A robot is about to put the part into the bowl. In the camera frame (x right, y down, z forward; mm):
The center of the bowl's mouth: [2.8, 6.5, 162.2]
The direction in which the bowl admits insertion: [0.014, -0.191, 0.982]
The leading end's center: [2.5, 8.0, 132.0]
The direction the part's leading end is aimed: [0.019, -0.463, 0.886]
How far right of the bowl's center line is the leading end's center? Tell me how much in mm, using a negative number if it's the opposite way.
0
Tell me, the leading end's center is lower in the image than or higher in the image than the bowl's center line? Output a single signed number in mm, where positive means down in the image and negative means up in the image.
-4
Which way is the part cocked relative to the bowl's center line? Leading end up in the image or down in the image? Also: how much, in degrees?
17 deg up
